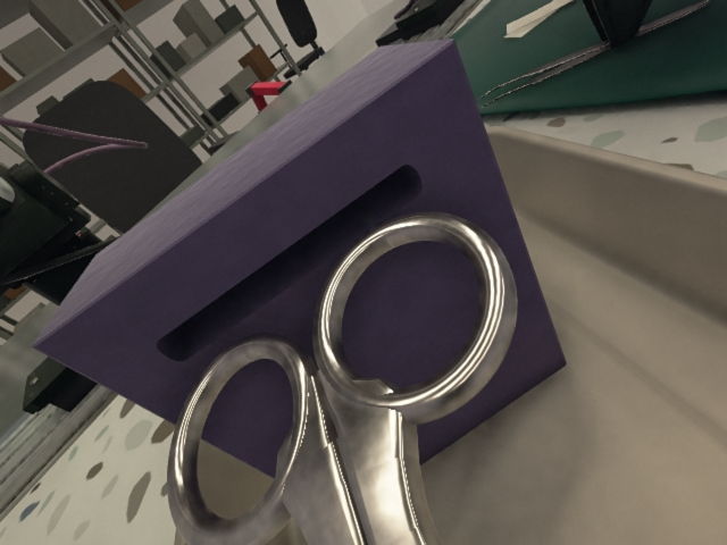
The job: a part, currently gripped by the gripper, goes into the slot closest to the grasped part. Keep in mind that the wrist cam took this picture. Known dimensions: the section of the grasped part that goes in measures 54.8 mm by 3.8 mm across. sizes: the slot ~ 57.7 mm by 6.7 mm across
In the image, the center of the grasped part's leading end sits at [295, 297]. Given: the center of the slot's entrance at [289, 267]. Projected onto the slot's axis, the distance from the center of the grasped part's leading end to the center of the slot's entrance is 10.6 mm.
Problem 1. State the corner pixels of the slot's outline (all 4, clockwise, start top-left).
[150, 345], [411, 159], [426, 189], [179, 365]

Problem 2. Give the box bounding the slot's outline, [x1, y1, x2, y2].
[150, 159, 426, 365]

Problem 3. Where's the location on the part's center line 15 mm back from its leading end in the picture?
[320, 373]

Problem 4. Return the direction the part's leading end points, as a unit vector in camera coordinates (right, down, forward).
[-0.35, -0.61, 0.71]

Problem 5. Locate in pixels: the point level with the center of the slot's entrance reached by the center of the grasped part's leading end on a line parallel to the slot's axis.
[287, 266]

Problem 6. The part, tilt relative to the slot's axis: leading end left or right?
Left

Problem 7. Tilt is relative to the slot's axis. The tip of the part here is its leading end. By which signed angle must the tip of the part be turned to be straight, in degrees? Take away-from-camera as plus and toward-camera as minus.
+9.9°

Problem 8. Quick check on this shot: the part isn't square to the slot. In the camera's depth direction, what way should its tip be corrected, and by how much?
Away from the camera, 9.9°

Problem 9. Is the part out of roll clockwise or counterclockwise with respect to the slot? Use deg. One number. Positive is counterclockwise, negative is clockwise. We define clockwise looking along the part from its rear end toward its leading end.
6.6

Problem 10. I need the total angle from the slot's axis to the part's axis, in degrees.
10.2

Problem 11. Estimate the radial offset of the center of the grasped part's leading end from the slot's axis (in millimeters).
1
